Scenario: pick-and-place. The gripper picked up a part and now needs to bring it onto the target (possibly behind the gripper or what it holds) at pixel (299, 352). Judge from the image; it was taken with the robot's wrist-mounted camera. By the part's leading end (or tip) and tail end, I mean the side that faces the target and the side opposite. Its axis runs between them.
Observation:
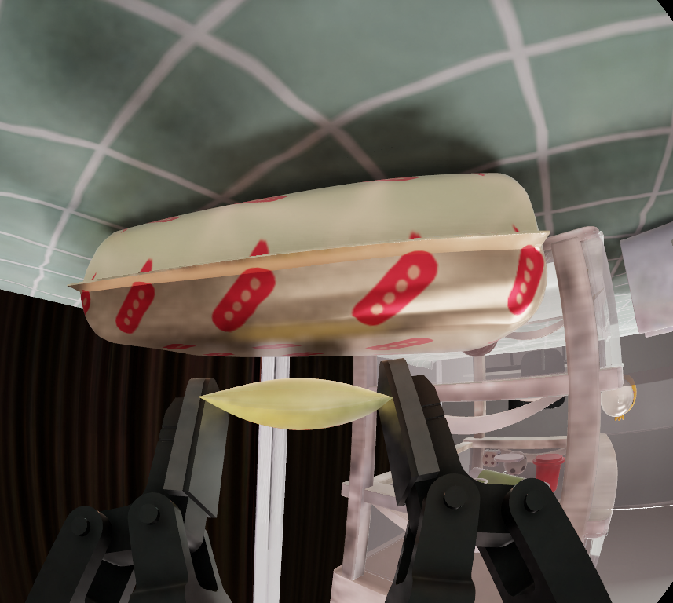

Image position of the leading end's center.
[299, 379]

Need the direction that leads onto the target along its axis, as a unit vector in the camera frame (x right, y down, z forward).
[0.03, -0.97, 0.24]

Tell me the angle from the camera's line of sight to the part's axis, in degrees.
81°

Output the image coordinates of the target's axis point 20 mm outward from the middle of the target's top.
[297, 408]

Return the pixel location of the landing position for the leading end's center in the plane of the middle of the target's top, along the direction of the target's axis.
[300, 346]

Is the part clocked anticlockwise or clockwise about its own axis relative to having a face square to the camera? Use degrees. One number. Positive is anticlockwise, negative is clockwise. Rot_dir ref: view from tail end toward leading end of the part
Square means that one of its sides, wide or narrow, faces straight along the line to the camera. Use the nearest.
6

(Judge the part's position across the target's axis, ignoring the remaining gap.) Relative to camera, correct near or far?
Far

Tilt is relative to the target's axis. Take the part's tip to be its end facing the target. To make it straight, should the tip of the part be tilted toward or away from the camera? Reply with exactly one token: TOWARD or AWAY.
TOWARD

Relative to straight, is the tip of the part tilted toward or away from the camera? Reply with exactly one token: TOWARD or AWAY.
AWAY

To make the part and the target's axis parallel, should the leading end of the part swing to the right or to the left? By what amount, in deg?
0°

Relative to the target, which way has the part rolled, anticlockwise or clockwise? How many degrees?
Clockwise, 9°

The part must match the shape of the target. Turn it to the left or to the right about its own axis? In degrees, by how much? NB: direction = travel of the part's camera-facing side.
Left, 9°
